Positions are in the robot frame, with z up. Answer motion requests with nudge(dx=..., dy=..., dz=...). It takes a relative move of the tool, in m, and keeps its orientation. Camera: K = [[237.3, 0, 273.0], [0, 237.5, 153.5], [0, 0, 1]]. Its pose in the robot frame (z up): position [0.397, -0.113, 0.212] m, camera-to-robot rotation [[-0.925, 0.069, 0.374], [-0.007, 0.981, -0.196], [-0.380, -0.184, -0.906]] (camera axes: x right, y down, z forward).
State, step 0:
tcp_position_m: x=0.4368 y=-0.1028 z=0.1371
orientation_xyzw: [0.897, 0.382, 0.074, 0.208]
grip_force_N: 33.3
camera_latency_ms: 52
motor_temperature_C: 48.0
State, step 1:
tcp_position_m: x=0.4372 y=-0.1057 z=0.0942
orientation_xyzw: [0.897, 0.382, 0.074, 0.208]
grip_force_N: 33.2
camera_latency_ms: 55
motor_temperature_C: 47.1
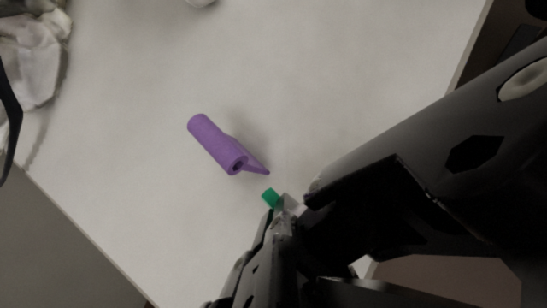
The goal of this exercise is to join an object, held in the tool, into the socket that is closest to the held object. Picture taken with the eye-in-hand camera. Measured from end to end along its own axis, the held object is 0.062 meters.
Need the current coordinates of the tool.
x=0.4372 y=-0.1057 z=0.0942
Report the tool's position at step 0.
x=0.4368 y=-0.1028 z=0.1371
